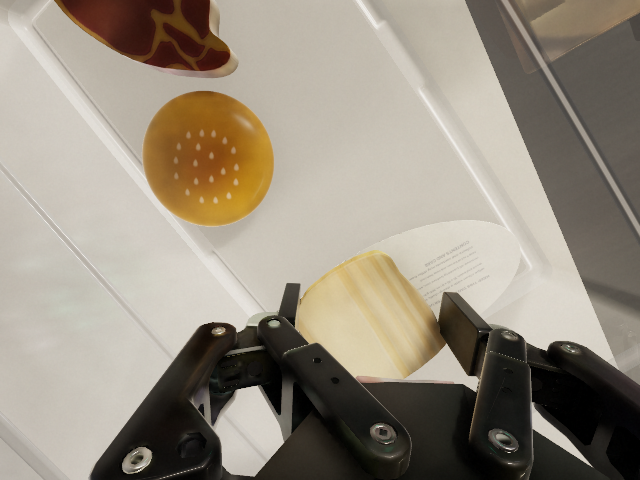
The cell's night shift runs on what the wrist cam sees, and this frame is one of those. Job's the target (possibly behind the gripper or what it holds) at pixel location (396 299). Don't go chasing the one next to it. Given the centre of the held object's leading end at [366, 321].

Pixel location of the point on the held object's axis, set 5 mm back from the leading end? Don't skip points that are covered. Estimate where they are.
[368, 325]
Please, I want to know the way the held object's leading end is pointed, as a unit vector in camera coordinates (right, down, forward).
[-0.01, -0.17, 0.99]
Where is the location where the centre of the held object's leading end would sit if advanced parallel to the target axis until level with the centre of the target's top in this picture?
[364, 306]
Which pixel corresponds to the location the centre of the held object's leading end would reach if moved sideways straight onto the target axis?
[402, 314]
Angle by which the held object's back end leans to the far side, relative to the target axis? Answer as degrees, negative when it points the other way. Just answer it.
-1
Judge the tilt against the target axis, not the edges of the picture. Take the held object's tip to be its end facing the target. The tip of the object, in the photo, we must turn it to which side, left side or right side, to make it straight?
right
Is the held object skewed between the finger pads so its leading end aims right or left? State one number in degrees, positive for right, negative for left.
0
